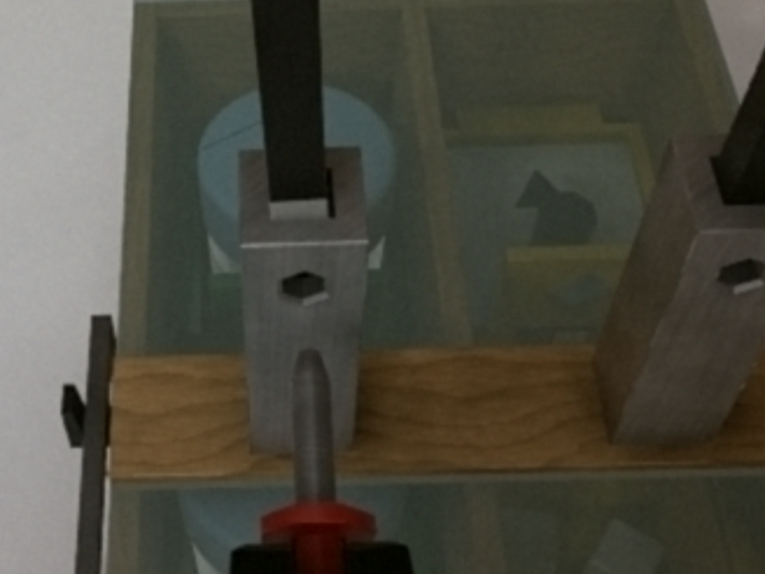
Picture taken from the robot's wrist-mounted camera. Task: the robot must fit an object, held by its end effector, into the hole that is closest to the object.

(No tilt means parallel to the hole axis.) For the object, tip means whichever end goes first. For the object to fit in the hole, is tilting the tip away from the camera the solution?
Yes
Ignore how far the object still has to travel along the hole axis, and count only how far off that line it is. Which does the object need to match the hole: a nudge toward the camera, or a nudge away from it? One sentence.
It needs a nudge away from the camera.
